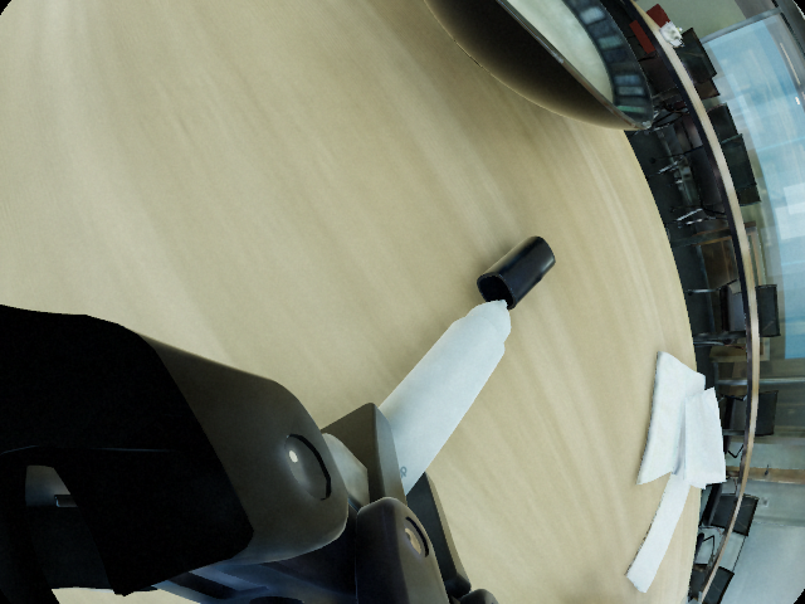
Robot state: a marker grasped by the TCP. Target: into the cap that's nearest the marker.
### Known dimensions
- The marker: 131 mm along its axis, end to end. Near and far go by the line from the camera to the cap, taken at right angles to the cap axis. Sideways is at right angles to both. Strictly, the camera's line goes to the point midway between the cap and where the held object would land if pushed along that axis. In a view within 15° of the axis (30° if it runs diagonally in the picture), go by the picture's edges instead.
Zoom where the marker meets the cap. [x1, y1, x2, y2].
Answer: [420, 240, 580, 400]
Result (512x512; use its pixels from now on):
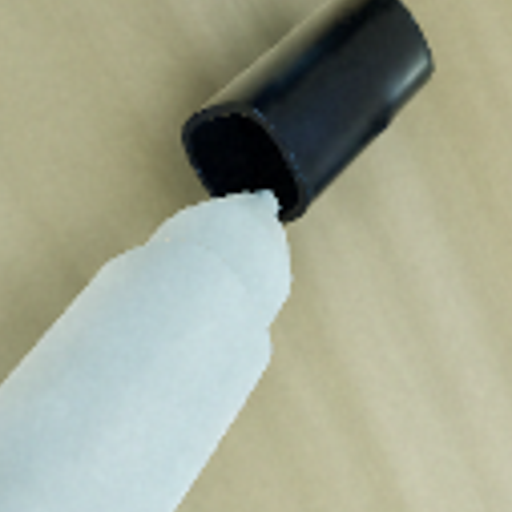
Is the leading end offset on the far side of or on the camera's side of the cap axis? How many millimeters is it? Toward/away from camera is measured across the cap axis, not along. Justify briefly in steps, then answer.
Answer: Leading end at [267, 198], cap at [242, 168]
Gap along the axis ≈ 3.5 mm
Pushed straight in, it lands at [283, 183]
Its miss has a component of 20.0 px towards the camera
Scale that way ≈ 5.17 px/mm
Offset = 20.0 / 5.17 = 3.9 mm
Answer: Camera's side, 3.9 mm
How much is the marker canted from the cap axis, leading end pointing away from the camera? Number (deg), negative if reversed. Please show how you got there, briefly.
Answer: If it were straight, the marker would be seen about 51° from end-on
It's seen about 37° from end-on
Its back end leans 51 - 37 = 14° towards the camera, so its leading end points away from the camera
Answer: 14
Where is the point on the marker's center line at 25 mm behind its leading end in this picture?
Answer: [183, 317]
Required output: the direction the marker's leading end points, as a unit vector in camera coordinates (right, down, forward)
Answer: [0.57, -0.49, 0.66]
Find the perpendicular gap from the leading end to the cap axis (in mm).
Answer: 6.2 mm
